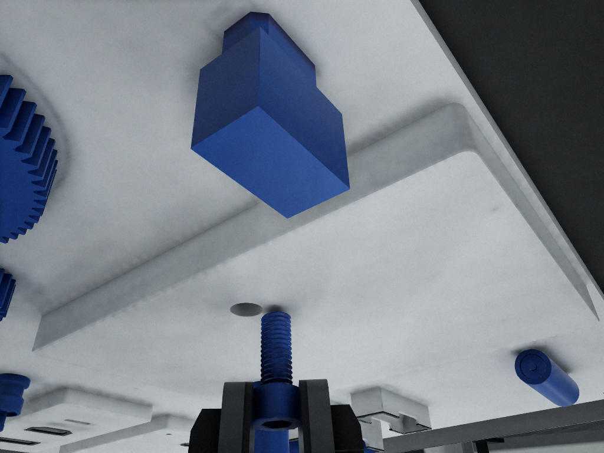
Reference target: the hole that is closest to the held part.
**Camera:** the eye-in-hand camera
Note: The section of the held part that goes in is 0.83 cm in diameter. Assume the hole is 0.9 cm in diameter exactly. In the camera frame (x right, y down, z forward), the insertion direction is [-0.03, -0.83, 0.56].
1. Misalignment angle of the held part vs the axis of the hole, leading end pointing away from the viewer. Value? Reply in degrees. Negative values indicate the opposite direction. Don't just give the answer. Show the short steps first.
If it were straight, the held part would be seen about 66° from end-on
It's seen about 64° from end-on
Its rear end leans 66 - 64 = 2° toward the viewer, so its leading end points away from the viewer
So: 2

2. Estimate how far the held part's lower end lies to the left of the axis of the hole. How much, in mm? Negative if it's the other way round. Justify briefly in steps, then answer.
Leading end at (275, 317), hole at (246, 310)
Gap along the axis ≈ 2.3 mm
Pushed straight in, it lands at (275, 309)
Its miss has a component of 29.5 px to the right
Scale that way ≈ 3.58 px/mm
Offset = 29.5 / 3.58 = 8.2 mm
So: -8.2

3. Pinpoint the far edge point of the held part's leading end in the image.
(275, 323)

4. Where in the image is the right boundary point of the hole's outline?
(262, 310)

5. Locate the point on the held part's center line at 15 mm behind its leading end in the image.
(275, 369)

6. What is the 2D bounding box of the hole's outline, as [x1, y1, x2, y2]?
[230, 303, 262, 316]

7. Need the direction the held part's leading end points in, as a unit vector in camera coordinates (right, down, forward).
[-0.03, -0.80, 0.59]

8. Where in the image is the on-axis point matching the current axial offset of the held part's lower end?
(246, 318)
